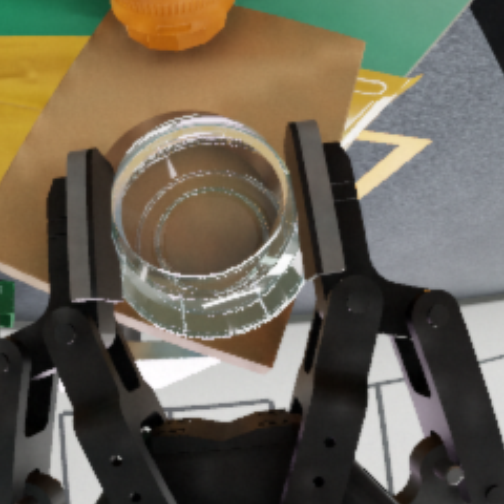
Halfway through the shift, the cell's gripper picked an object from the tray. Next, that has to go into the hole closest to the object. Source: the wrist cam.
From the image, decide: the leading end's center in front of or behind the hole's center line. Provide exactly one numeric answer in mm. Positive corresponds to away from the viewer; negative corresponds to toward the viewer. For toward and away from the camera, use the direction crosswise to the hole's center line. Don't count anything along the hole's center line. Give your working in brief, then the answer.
Leading end at (211, 240), hole at (185, 188)
Gap along the axis ≈ 4.0 mm
Pushed straight in, it lands at (211, 244)
Its miss has a component of 59.2 px toward the viewer
Scale that way ≈ 2.79 px/mm
Offset = 59.2 / 2.79 = 21.2 mm
So: -21.2
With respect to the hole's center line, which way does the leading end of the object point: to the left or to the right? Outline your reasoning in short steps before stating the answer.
Leading end at (211, 240)
30 mm back along its center line: (201, 202)
If it were straight, that would be at (208, 200)
The difference has a component of 8.1 px to the left
At about 3.91 px/mm, that's 8.1 / 3.91 = 2.1 mm
Its rear end leans asin(2.1 / 30) = 4° that way, so its leading end points to the right
So: right
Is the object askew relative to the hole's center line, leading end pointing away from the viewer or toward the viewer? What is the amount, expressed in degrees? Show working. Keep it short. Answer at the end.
Leading end at (211, 240)
30 mm back along its center line: (201, 202)
If it were straight, that would be at (208, 200)
The difference has a component of 1.3 px toward the viewer
At about 3.56 px/mm, that's 1.3 / 3.56 = 0.4 mm
Its rear end leans asin(0.4 / 30) = 1° that way, so its leading end points away from the viewer
So: 1° away
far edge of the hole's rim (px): (177, 110)
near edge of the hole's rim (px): (196, 279)
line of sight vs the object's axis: 19°
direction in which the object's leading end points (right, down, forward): [0.06, 0.39, 0.92]
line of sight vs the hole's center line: 27°
